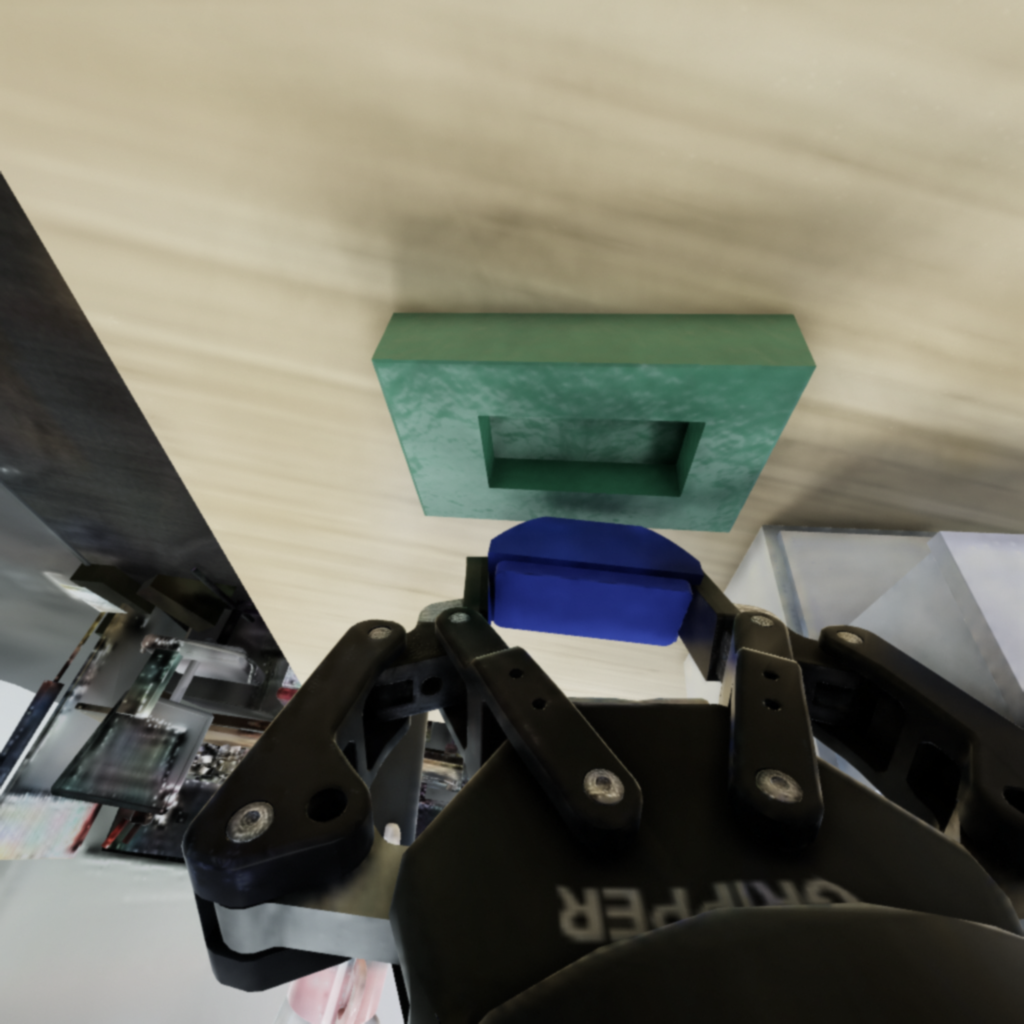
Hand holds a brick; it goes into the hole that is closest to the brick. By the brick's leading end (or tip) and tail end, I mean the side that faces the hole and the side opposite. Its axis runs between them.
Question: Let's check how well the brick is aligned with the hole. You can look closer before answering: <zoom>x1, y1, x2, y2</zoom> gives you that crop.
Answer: <zoom>360, 320, 770, 730</zoom>
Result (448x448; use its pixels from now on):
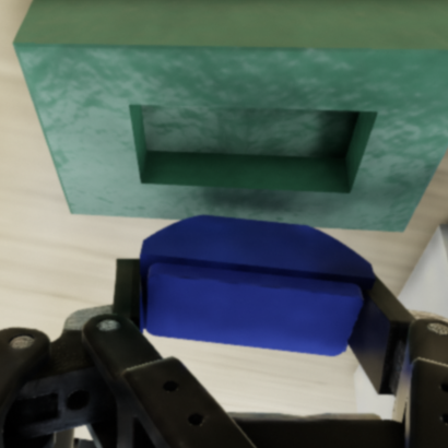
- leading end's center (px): [247, 258]
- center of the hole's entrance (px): [246, 151]
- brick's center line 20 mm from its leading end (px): [248, 306]
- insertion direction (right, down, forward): [0.11, -0.79, 0.60]
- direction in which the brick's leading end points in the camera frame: [0.10, -0.62, 0.78]
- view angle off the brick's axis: 43°
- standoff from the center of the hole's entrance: 15 mm
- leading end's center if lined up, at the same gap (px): [245, 191]
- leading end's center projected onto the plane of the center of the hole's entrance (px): [247, 221]
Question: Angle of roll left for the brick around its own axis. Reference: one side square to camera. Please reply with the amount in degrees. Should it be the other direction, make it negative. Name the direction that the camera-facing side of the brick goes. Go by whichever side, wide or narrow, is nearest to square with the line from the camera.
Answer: -9
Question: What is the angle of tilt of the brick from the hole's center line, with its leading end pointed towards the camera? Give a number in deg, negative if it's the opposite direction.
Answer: -14
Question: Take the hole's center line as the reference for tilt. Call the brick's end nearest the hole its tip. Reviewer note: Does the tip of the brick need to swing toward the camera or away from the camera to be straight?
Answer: The tip needs to swing 14° toward the camera.
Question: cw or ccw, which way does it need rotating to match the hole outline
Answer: ccw
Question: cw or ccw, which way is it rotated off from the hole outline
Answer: cw
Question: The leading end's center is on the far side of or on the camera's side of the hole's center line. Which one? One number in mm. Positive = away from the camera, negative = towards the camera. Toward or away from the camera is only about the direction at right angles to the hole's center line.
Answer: 34
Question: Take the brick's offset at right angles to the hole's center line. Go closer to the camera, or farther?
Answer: Closer.
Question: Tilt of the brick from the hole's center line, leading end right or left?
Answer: left
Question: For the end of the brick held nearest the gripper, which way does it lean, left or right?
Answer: right
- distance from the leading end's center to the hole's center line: 34 mm
